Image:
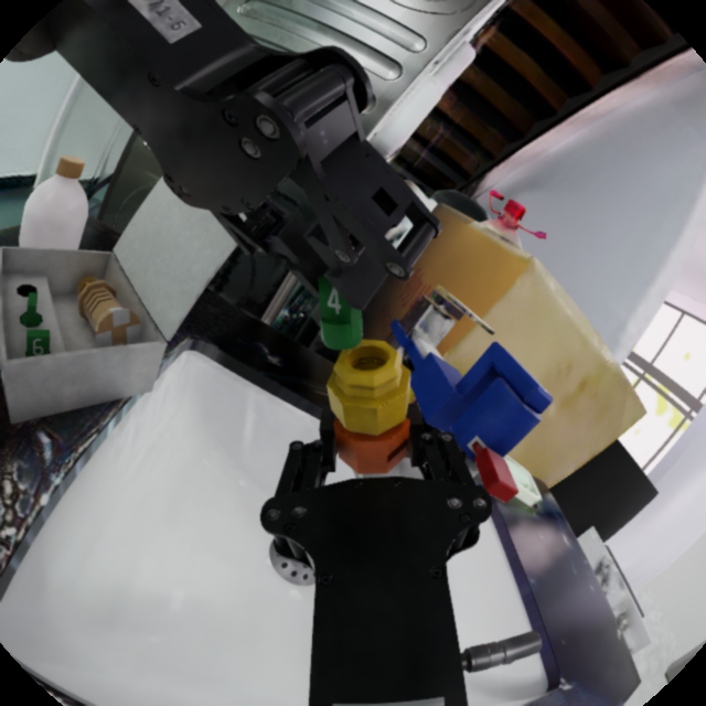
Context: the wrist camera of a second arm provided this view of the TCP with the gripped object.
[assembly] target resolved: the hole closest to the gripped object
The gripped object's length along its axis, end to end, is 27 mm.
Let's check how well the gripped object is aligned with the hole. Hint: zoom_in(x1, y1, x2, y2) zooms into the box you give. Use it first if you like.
zoom_in(270, 260, 420, 410)
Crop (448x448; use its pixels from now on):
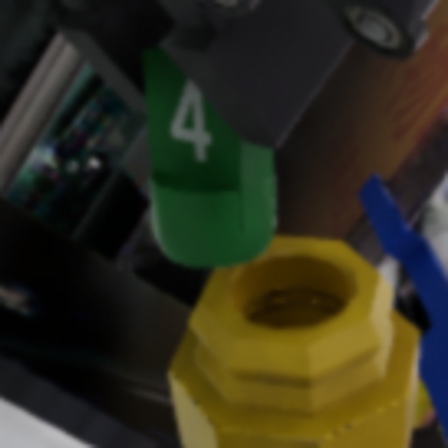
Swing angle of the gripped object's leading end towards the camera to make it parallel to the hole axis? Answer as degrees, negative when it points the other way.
-10.5
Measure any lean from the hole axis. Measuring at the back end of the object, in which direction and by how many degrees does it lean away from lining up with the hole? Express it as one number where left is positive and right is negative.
-2.7°
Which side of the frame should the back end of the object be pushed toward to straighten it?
Left
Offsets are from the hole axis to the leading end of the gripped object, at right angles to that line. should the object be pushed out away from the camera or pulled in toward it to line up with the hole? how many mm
pushed out away from the camera, 1.8 mm
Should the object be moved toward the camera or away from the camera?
away from the camera
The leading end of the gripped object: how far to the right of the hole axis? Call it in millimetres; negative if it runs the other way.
-9.8
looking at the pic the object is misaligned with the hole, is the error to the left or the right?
to the left
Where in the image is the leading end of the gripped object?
(216, 246)
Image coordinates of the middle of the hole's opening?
(291, 286)
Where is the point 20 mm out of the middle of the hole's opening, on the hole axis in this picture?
(282, 165)
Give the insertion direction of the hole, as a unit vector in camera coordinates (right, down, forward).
[0.08, 0.80, 0.60]
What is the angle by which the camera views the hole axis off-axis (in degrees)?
52.5°
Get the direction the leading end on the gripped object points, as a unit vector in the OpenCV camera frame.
[0.04, 0.90, 0.44]
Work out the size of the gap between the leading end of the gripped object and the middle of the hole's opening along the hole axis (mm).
9.4 mm
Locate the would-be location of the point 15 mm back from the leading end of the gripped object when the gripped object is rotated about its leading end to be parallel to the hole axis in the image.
(204, 150)
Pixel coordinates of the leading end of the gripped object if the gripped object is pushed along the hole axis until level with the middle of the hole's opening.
(223, 300)
